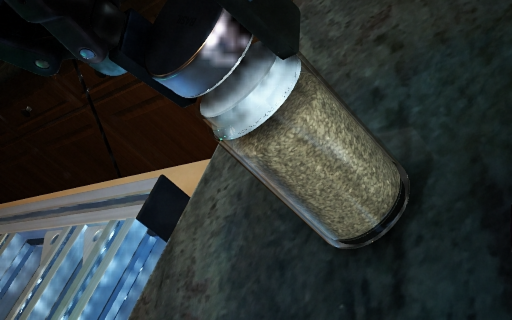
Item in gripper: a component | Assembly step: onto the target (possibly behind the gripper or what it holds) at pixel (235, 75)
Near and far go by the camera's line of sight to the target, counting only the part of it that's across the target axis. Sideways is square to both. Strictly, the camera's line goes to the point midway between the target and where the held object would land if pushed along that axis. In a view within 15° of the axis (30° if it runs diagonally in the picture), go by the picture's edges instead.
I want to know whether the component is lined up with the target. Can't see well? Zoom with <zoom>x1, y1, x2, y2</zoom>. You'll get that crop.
<zoom>130, 0, 310, 180</zoom>
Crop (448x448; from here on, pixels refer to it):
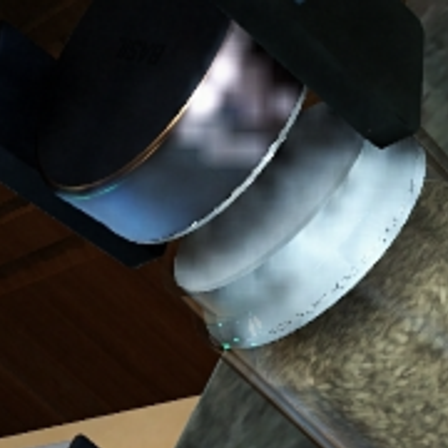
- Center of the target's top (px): [263, 187]
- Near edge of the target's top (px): [301, 228]
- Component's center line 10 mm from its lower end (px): [156, 68]
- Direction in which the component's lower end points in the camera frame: [0.68, 0.39, 0.62]
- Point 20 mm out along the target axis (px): [165, 86]
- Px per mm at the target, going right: 7.1
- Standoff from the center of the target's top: 11.3 mm
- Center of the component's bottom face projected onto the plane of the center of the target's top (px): [260, 160]
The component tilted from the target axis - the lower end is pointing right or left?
Right
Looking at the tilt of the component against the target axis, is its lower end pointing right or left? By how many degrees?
Right, 10°
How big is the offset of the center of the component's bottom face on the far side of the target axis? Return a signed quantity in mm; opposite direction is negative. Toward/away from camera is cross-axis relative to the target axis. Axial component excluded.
8.3
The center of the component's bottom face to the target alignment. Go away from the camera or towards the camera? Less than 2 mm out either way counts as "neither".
Towards
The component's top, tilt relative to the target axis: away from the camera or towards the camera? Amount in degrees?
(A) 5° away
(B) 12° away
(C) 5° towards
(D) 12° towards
D
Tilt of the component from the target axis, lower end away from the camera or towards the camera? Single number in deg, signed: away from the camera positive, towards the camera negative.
12
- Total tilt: 15°
